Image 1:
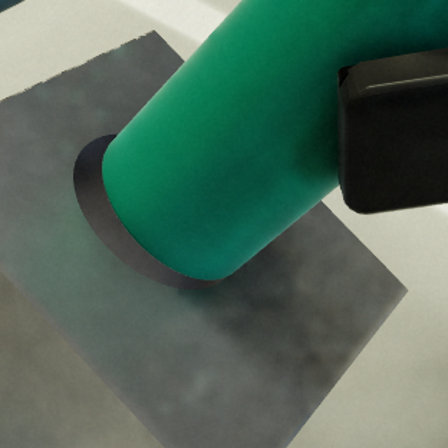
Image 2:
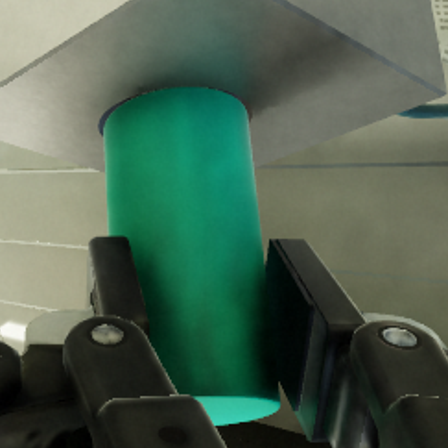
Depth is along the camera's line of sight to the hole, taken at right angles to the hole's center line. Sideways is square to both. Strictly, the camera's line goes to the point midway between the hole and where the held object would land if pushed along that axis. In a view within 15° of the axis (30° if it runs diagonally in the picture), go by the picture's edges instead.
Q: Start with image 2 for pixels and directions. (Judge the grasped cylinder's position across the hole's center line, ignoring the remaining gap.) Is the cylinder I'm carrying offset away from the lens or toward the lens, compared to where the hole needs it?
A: It's offset toward the lens.
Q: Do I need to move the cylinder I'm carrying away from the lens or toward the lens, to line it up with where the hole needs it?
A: I need to move it away from the lens.
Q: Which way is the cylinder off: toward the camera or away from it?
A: Toward the camera, 2.3 mm.
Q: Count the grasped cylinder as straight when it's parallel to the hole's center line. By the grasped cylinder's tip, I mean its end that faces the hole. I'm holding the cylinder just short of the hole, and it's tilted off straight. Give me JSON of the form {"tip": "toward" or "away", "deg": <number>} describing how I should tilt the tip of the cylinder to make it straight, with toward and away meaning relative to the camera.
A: {"tip": "toward", "deg": 5}
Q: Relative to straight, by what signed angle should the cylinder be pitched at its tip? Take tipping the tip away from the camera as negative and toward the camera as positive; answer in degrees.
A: +5°
